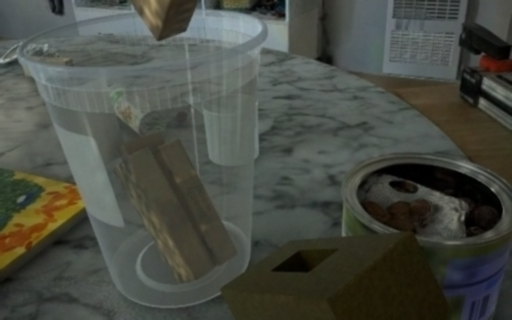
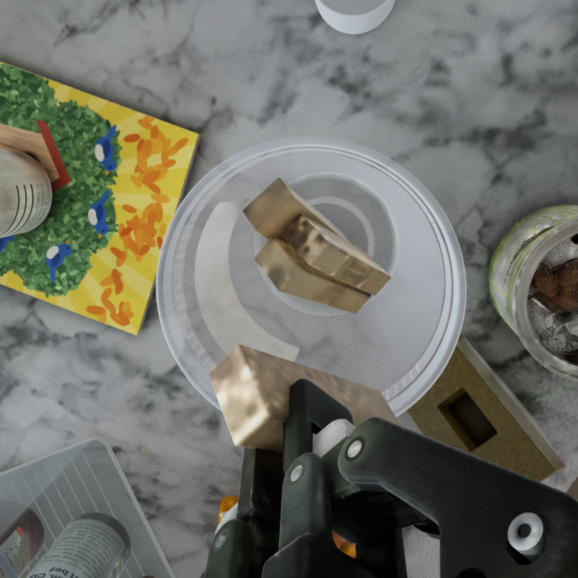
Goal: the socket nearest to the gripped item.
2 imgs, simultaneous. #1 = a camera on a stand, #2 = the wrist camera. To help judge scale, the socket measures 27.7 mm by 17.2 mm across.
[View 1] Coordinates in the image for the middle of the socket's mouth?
[303, 260]
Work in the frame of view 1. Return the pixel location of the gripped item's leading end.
[179, 17]
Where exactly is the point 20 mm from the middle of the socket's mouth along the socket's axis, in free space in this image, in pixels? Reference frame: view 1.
[280, 215]
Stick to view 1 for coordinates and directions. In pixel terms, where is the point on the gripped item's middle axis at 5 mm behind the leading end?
[172, 7]
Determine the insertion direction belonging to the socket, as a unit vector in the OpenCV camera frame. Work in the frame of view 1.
[0.45, 0.89, 0.05]
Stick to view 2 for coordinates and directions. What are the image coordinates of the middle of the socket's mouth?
[466, 419]
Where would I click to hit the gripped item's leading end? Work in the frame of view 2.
[381, 429]
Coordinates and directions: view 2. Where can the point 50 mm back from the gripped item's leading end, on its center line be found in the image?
[292, 406]
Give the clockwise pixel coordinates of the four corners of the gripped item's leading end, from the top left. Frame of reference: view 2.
[352, 412], [380, 389], [414, 446], [383, 470]
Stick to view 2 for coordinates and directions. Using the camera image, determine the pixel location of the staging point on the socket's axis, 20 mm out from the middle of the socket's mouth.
[454, 419]
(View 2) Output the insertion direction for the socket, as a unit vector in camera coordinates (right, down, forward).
[0.53, 0.17, 0.83]
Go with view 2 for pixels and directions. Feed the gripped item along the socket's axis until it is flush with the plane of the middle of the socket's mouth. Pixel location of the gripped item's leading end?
[466, 424]
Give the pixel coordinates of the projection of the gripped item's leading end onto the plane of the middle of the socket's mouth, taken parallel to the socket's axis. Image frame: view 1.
[303, 262]
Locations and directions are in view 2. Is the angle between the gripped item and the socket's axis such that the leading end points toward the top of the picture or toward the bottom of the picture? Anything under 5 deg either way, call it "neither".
down
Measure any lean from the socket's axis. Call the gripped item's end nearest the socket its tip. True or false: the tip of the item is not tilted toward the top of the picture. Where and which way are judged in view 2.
True
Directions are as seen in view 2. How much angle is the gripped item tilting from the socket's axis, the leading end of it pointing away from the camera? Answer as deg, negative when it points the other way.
-8
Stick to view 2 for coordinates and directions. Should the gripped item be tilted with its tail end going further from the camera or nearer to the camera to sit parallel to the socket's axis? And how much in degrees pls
nearer, 8 deg
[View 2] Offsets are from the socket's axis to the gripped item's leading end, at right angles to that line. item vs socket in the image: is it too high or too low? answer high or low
low
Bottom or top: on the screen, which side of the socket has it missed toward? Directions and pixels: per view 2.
bottom
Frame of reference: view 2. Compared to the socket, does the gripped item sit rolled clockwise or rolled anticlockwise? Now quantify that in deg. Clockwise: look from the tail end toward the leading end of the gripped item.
0 deg
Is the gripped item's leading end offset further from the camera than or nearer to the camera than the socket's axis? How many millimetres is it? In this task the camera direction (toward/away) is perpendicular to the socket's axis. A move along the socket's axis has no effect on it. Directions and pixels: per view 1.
nearer, 2.5 mm
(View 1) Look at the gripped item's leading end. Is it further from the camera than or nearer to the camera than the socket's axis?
nearer
